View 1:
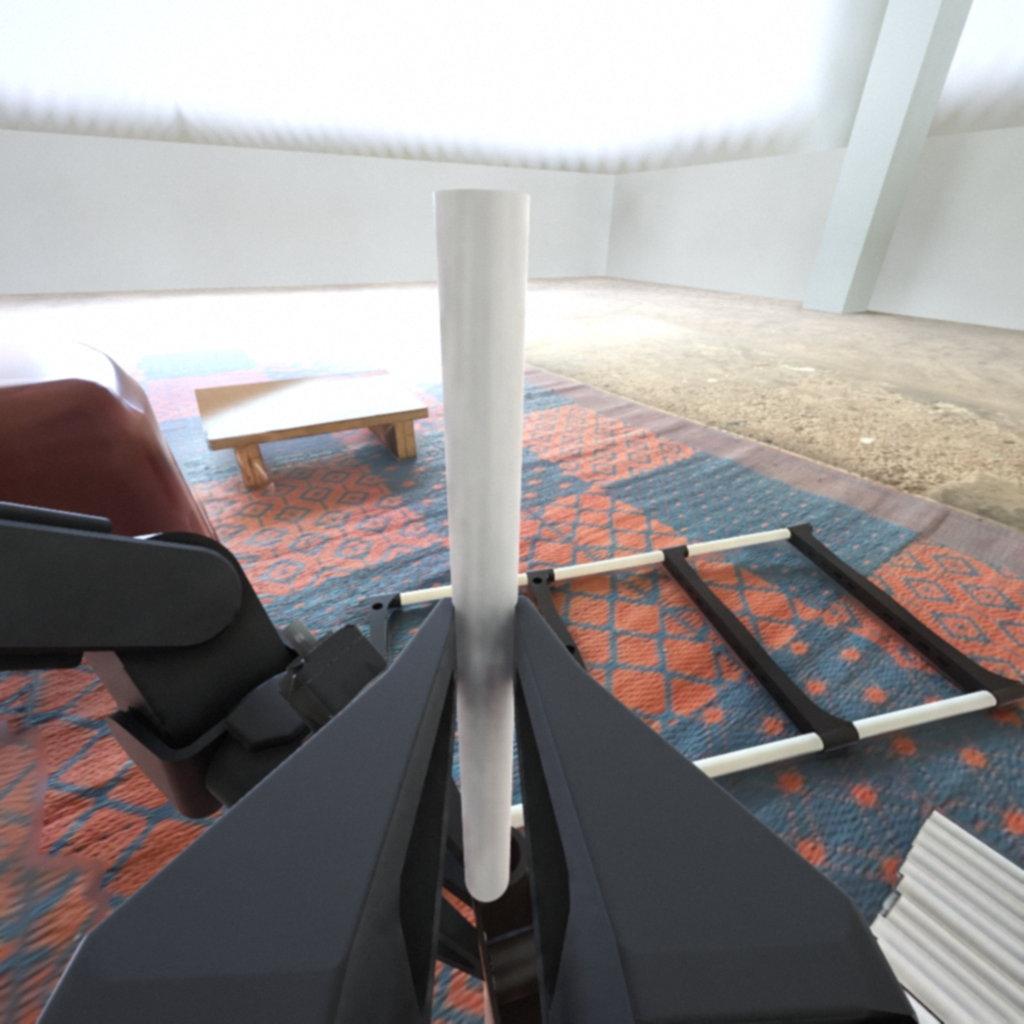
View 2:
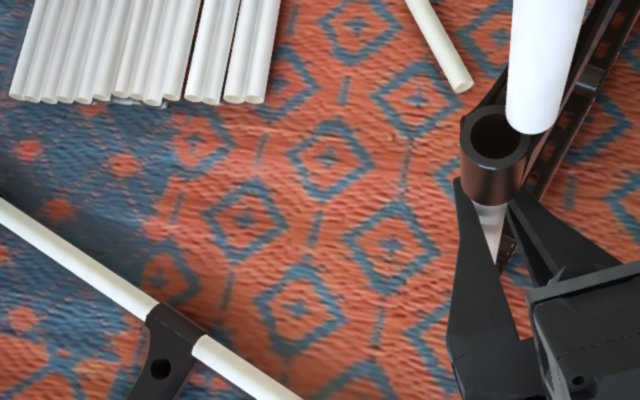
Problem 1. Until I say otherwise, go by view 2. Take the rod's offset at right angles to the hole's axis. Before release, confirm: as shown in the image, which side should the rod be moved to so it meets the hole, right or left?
Left
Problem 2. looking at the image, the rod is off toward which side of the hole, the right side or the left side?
the right side
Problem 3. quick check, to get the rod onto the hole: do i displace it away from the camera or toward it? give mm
toward the camera, 5.9 mm
